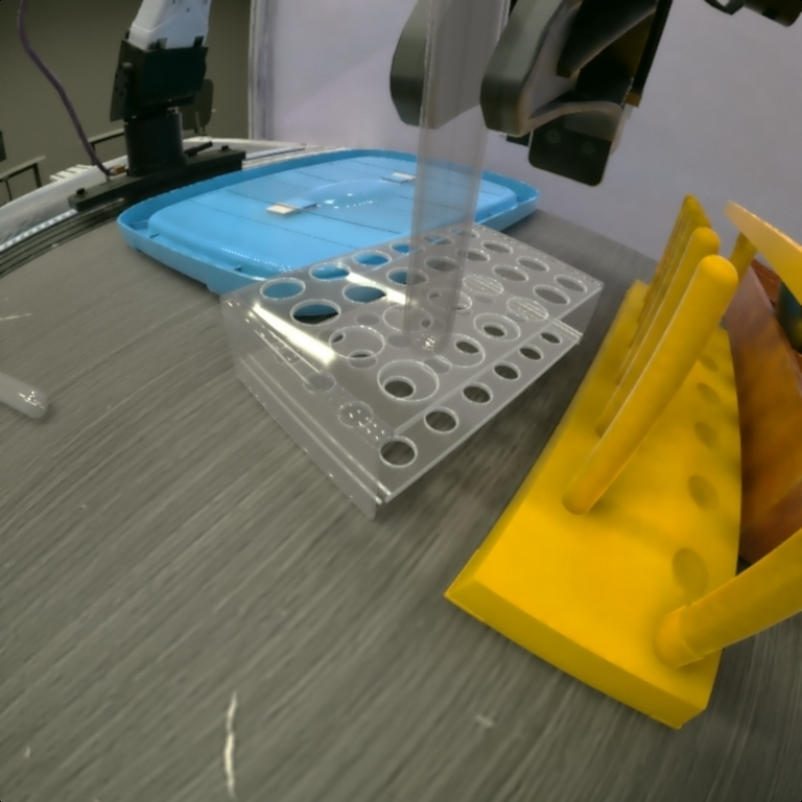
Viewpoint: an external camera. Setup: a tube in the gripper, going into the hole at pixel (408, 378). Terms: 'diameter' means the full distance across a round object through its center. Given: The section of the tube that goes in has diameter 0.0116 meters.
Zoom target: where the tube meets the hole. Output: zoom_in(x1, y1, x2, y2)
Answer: zoom_in(260, 120, 560, 420)
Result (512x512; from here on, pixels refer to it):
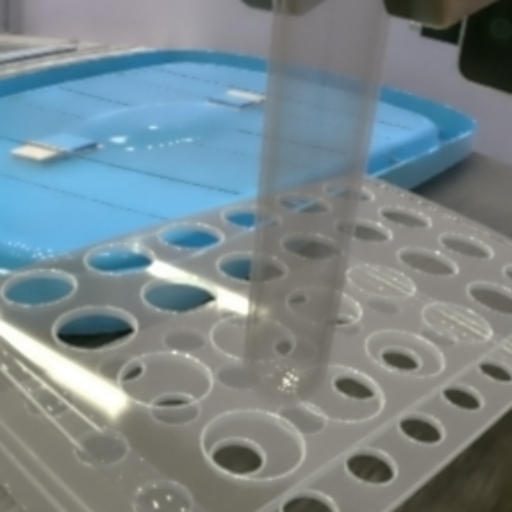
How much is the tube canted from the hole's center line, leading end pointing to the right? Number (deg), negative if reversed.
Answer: 1
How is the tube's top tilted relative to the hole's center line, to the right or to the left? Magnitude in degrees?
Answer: Left, 1 deg
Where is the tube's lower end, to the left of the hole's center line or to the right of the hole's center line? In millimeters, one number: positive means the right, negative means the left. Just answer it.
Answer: 2.7
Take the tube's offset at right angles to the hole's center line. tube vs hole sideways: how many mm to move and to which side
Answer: 2.7 mm, left
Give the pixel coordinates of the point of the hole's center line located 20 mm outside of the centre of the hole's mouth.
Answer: (272, 315)
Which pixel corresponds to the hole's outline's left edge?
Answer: (203, 434)
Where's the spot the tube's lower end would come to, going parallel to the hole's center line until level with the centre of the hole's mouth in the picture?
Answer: (278, 405)
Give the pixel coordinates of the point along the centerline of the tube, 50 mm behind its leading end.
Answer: (328, 41)
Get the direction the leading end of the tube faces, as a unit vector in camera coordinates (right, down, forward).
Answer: [-0.06, 0.63, 0.77]
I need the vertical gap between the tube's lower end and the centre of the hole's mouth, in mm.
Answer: 2.2 mm
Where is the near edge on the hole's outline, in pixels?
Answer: (247, 476)
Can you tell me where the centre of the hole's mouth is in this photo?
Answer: (253, 441)
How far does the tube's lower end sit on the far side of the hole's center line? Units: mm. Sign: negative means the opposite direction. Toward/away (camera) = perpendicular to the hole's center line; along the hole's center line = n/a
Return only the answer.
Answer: 8.9
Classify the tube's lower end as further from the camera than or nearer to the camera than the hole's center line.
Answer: Further
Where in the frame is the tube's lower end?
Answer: (281, 393)
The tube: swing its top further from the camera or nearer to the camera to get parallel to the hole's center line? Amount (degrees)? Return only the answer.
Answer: Further, 6 deg
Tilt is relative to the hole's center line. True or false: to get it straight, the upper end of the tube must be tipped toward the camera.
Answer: False
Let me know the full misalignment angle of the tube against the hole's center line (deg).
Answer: 6 deg
